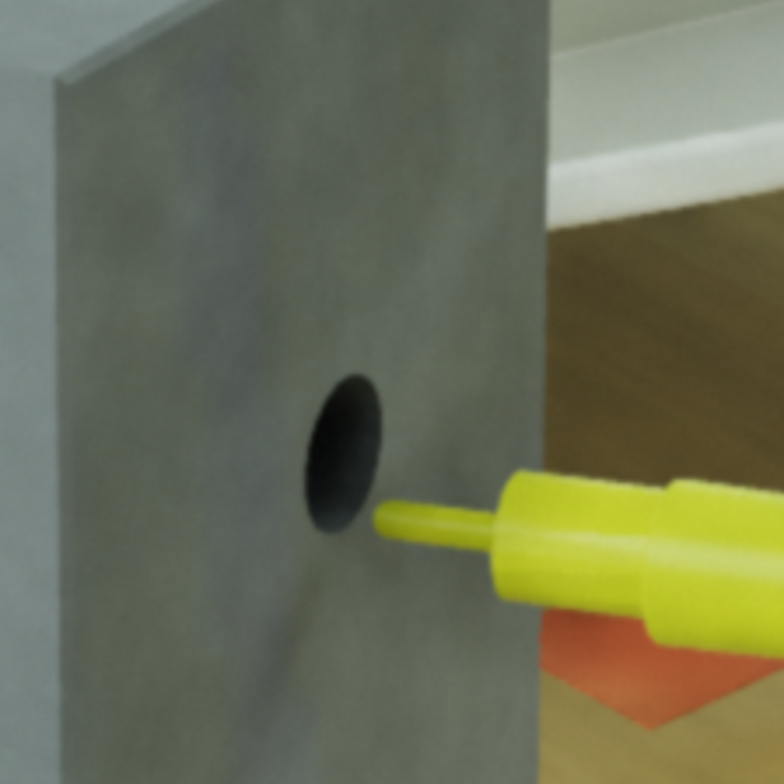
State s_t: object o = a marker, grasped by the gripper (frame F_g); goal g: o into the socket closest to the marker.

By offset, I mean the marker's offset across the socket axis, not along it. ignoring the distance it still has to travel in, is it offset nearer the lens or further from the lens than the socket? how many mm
further from the lens, 2.1 mm
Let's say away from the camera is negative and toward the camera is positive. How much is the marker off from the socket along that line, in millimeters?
-2.1 mm
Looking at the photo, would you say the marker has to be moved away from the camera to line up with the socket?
No
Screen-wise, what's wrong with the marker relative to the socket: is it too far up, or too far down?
It's too far down on the screen.
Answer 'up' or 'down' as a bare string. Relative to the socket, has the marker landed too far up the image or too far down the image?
down
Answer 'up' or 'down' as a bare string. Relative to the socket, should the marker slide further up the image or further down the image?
up
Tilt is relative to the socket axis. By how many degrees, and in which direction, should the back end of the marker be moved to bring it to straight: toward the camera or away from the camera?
6°, toward the camera
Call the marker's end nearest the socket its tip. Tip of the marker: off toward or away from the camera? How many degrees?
Toward, 6°
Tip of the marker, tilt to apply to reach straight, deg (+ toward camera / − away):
-6°
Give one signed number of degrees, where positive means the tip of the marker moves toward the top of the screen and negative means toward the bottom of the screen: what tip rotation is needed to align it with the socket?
4
